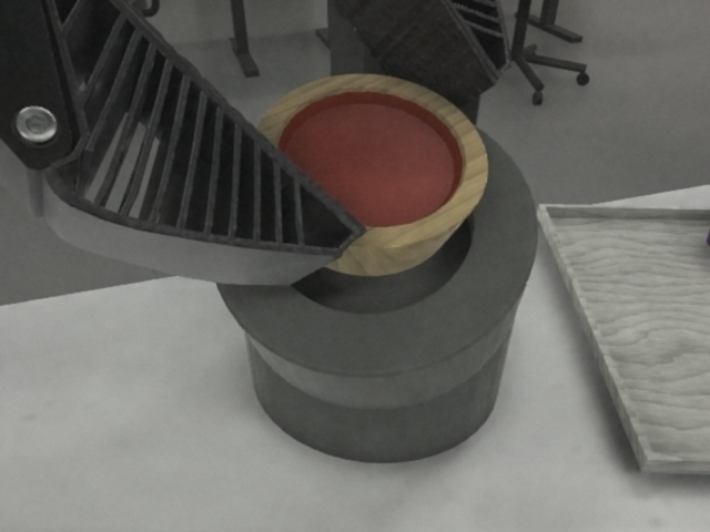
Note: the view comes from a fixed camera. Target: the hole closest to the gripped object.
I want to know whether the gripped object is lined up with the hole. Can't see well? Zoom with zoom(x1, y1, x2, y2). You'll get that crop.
zoom(190, 40, 560, 410)
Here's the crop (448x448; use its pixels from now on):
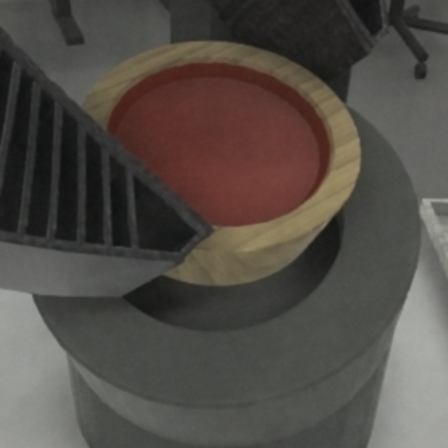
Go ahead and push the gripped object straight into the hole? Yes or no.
No. Swing the gripped object's rear end 10° left and 3° toward the camera, pivoting on its leading end. Then guide it straight in.
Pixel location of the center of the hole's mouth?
(217, 216)
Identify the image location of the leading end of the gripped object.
(211, 193)
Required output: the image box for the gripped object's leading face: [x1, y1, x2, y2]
[100, 115, 321, 287]
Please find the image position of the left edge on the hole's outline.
(93, 234)
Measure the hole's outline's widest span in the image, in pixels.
251 px
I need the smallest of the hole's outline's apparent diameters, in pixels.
209 px
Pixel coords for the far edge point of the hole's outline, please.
(203, 121)
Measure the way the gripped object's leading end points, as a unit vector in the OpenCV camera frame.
[-0.07, 0.55, 0.84]
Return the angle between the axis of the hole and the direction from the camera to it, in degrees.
34°
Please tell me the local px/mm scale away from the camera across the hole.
3.9
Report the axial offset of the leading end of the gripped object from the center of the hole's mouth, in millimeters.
9.6 mm
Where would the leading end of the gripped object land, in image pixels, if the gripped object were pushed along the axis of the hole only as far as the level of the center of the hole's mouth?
(215, 219)
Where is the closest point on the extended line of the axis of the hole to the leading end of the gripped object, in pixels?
(213, 190)
